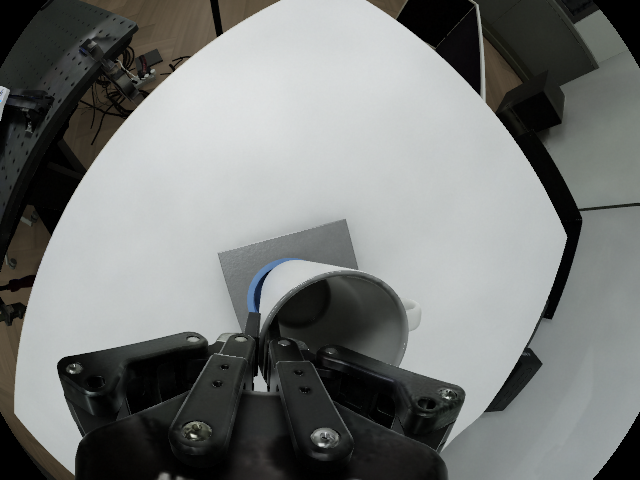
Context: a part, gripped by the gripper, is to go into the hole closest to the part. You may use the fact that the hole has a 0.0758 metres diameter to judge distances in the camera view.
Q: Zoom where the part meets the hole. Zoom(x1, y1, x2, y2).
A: zoom(190, 210, 370, 390)
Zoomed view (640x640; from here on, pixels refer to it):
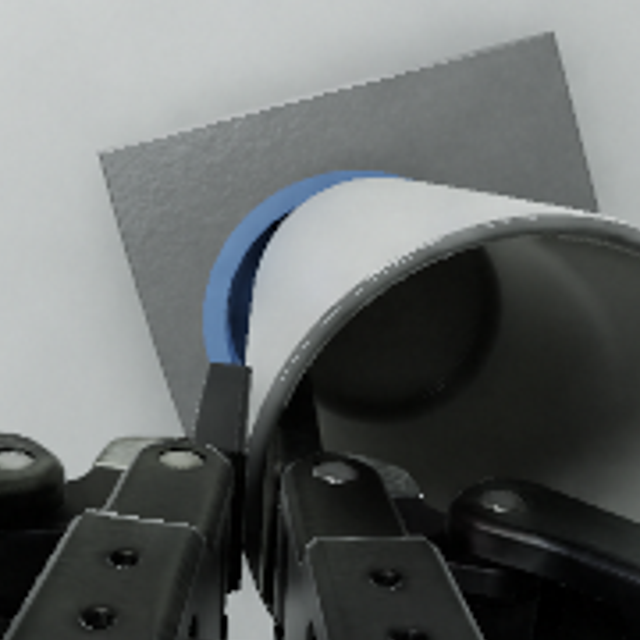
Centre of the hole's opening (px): (358, 324)
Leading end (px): (378, 301)
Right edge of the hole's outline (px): (489, 320)
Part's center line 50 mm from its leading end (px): (417, 352)
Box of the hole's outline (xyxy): [225, 192, 489, 448]
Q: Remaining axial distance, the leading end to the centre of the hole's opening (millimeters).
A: Unclear from nearly end-on: about 0 to 10 mm. A side view would settle it.
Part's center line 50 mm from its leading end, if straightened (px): (401, 344)
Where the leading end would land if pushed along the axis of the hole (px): (377, 298)
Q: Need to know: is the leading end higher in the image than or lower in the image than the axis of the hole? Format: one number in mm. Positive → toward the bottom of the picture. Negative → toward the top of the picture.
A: -7.7
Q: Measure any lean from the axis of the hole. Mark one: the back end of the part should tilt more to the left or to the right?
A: left
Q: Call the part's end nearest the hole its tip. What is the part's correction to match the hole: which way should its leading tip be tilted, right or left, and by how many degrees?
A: Right, 4 degrees
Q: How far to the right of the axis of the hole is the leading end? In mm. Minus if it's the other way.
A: +5.4
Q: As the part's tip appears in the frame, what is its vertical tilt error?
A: Tip tilted up
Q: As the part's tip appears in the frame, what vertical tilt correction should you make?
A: Tip tilted down
